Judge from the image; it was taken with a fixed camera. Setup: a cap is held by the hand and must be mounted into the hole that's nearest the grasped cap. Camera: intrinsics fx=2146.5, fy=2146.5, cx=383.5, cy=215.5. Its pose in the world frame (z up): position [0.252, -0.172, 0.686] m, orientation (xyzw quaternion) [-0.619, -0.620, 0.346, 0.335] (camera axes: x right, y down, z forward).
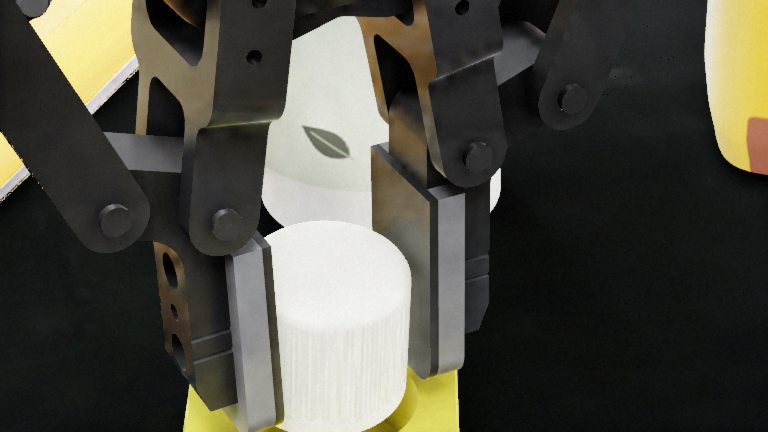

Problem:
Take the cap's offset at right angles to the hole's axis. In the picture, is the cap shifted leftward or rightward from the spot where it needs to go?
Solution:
It's shifted leftward.
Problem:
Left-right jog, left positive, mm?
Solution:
-1.0 mm
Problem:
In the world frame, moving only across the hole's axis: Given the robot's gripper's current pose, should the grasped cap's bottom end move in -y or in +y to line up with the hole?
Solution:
+y
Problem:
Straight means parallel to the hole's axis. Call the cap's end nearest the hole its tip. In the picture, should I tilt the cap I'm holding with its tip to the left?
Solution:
No
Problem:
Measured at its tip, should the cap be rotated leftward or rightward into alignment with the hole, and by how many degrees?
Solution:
Rightward, 2°
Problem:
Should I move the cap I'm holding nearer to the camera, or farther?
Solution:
I should move it nearer.
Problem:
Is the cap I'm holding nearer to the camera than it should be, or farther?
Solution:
It's farther than it should be.
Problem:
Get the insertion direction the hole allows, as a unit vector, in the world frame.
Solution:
[0.00, 0.00, -1.00]
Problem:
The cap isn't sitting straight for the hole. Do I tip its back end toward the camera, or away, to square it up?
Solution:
Away
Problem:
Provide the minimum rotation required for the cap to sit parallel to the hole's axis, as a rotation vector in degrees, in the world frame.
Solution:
[3, -6, 0]
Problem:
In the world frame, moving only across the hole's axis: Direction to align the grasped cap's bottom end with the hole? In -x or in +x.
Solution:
+x
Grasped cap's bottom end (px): [323, 380]
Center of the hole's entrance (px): [329, 397]
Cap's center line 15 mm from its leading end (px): [325, 316]
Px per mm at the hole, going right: 5.7
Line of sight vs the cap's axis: 47°
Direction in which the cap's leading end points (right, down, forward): [-0.03, 0.78, 0.62]
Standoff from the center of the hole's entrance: 2.5 mm
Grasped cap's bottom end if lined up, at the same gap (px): [329, 386]
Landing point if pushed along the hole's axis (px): [324, 391]
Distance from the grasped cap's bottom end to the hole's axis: 2.1 mm
